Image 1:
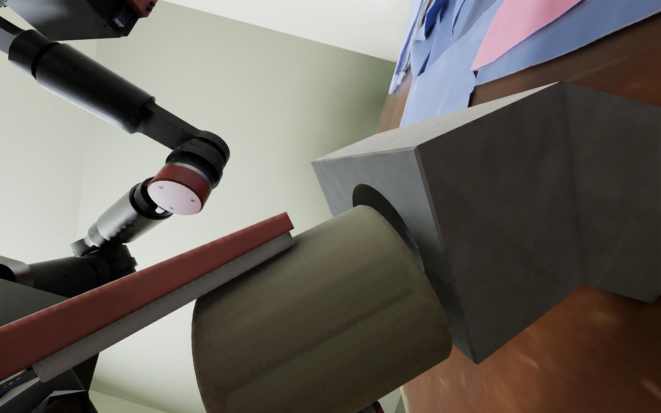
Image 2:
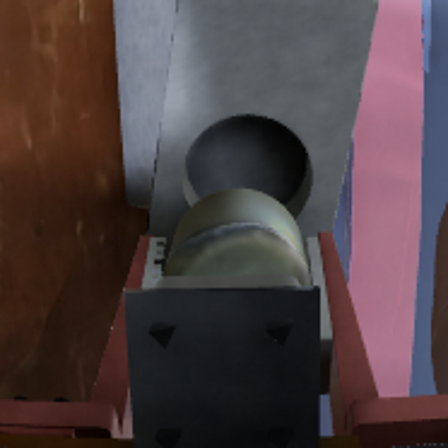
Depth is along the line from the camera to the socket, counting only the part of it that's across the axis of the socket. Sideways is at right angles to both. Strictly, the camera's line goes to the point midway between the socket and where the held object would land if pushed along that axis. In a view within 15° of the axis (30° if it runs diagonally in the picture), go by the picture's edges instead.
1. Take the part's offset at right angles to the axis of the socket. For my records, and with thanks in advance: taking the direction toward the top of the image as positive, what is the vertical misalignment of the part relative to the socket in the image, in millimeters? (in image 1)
-10 mm
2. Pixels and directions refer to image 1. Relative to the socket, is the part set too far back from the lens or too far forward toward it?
Too far forward toward the lens, 17 mm.
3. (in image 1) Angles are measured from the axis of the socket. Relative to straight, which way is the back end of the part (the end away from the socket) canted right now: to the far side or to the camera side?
Far side
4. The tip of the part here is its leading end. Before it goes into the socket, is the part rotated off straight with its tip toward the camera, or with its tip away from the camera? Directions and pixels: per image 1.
It's rotated with its tip toward the camera.
